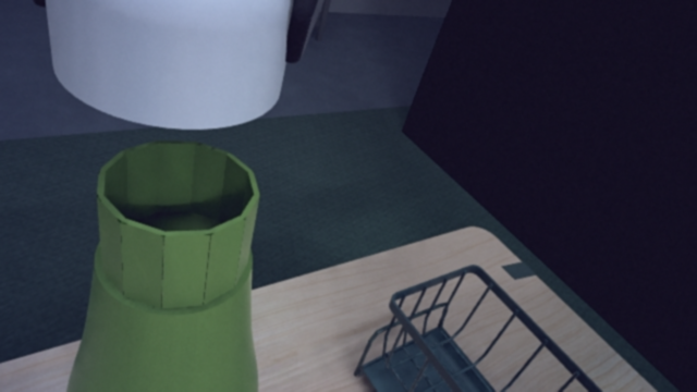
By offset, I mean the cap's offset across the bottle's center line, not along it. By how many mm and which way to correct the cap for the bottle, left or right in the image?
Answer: 3 mm right
